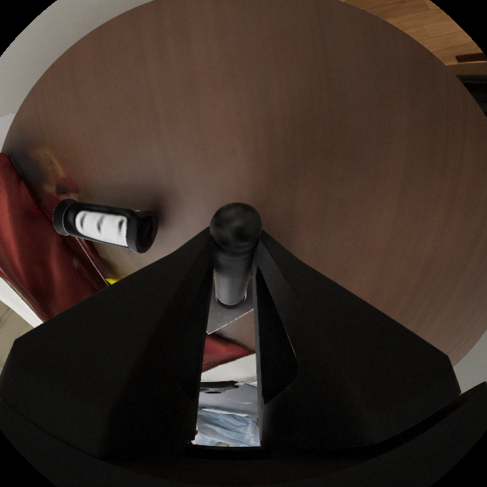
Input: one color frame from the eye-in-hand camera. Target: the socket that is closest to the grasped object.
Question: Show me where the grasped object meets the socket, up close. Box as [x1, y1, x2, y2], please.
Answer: [180, 230, 280, 330]
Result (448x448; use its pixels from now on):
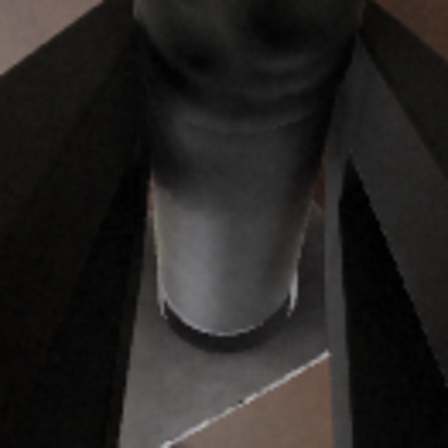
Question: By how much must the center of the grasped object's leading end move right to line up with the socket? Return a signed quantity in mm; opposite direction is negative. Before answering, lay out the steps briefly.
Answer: Leading end at (223, 285), socket at (227, 286)
Gap along the axis ≈ 1.5 mm
Pushed straight in, it lands at (223, 287)
Its miss has a component of 4.2 px left
Scale that way ≈ 8.04 px/mm
Offset = 4.2 / 8.04 = 0.5 mm
Final answer: 0.5
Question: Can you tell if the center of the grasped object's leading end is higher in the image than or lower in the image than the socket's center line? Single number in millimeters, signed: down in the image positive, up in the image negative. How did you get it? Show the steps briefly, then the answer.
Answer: Leading end at (223, 285), socket at (227, 286)
Gap along the axis ≈ 1.5 mm
Pushed straight in, it lands at (223, 287)
Its miss has a component of 0.5 px down in the image
Scale that way ≈ 7.82 px/mm
Offset = 0.5 / 7.82 = 0.1 mm
Final answer: 0.1
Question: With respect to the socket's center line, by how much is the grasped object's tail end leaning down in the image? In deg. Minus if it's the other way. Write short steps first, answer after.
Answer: Leading end at (223, 285)
50 mm back along its center line: (240, 27)
If it were straight, that would be at (223, 178)
The difference has a component of 159.2 px up in the image
At about 12.36 px/mm, that's 159.2 / 12.36 = 12.9 mm
Its tail end leans asin(12.9 / 50) = 15° that way, so its leading end points down in the image
Final answer: -15
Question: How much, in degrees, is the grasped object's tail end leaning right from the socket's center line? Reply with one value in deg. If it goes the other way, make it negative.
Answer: 1
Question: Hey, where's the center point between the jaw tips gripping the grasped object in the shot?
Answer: (246, 48)
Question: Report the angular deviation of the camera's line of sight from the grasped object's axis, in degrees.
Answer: 24°
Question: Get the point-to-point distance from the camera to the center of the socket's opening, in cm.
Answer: 11.9 cm
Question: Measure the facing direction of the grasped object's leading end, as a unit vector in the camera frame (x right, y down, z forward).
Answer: [-0.08, 0.61, 0.79]
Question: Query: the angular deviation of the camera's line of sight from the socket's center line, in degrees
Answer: 9°
